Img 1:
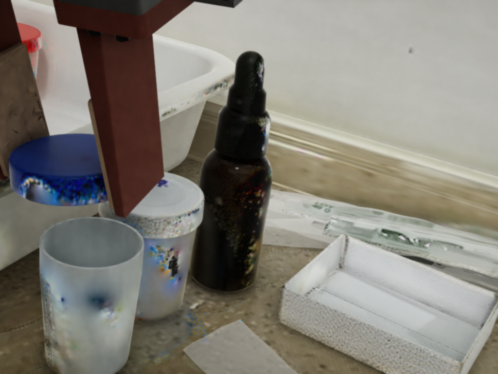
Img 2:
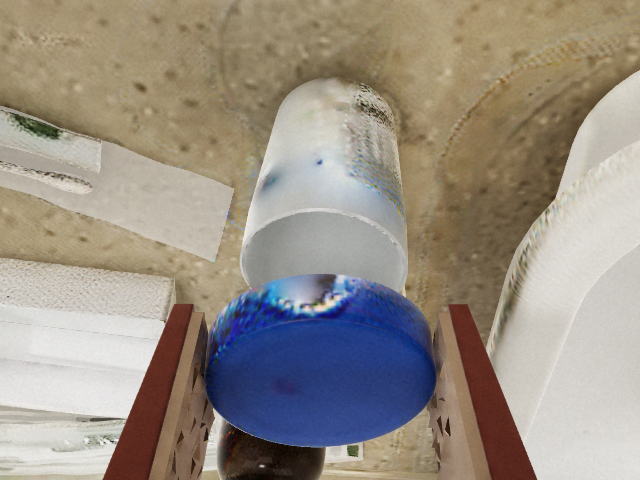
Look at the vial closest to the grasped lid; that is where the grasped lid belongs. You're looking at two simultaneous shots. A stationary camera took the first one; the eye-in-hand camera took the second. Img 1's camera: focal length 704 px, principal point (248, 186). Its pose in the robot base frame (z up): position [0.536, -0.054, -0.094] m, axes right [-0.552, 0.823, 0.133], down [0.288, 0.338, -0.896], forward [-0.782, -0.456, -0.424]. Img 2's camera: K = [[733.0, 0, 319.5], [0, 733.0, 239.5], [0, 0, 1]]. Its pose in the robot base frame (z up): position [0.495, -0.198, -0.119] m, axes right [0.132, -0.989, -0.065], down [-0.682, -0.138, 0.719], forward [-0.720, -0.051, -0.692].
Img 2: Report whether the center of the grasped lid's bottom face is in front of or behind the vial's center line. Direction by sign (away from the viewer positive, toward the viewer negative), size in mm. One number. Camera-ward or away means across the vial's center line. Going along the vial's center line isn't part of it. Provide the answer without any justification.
-9.8
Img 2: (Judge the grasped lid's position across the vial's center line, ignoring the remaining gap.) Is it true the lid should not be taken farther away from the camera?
No
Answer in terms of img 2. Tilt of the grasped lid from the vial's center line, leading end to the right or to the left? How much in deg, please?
left, 5°
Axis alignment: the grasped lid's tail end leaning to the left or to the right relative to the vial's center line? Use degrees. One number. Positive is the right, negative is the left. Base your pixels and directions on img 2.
5
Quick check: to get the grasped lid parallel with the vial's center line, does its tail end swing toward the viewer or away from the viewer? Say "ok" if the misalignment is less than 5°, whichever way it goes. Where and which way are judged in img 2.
ok
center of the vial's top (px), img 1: (92, 240)
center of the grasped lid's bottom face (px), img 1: (74, 180)
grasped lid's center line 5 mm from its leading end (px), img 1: (74, 166)
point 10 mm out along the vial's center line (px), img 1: (93, 215)
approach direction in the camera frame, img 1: [-0.13, 0.90, 0.42]
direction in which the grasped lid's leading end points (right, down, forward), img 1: [-0.06, 0.91, 0.40]
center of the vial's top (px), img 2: (323, 270)
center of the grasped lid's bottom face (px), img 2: (319, 346)
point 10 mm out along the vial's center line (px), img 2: (320, 306)
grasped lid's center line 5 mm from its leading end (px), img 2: (320, 369)
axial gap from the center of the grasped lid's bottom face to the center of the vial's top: 27.0 mm
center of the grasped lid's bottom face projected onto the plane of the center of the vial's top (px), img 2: (328, 239)
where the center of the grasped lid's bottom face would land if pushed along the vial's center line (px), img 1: (72, 250)
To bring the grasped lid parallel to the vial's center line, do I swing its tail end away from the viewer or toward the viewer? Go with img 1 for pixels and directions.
toward
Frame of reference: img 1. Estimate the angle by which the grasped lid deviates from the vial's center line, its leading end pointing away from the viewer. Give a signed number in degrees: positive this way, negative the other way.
-2
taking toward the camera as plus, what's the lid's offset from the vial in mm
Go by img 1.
+7.2 mm
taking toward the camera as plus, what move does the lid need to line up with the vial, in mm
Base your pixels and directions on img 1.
-7.2 mm
